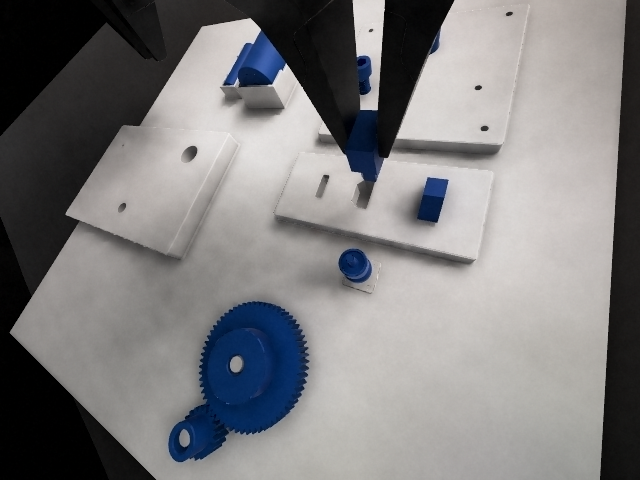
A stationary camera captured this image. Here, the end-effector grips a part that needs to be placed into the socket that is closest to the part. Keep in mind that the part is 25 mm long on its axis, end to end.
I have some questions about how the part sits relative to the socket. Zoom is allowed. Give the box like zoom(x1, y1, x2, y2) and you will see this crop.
zoom(330, 80, 470, 220)
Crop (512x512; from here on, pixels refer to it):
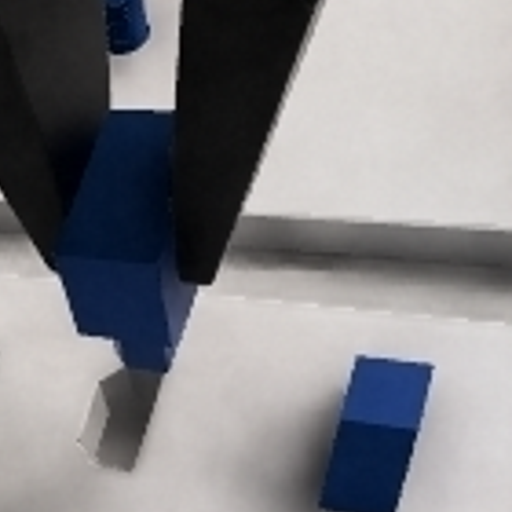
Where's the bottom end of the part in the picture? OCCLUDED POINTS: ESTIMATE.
x=157, y=318
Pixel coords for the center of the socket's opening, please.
x=119, y=415
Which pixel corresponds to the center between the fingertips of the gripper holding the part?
x=154, y=255
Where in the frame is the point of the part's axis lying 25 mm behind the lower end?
x=132, y=185
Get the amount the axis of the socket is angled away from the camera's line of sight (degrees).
31°
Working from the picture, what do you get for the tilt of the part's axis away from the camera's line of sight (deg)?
37°
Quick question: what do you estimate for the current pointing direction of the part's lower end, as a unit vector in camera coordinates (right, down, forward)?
[0.32, 0.33, 0.89]
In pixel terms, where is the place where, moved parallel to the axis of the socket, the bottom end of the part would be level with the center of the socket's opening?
x=169, y=392
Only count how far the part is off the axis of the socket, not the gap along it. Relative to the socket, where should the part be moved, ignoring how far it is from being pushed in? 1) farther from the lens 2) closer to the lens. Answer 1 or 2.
2
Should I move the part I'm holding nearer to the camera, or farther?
I should move it nearer.
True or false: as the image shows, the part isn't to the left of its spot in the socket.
True
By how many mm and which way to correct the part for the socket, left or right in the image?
8.5 mm left
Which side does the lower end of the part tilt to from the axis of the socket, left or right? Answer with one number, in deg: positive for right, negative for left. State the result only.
1
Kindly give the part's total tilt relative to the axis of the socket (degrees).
1°
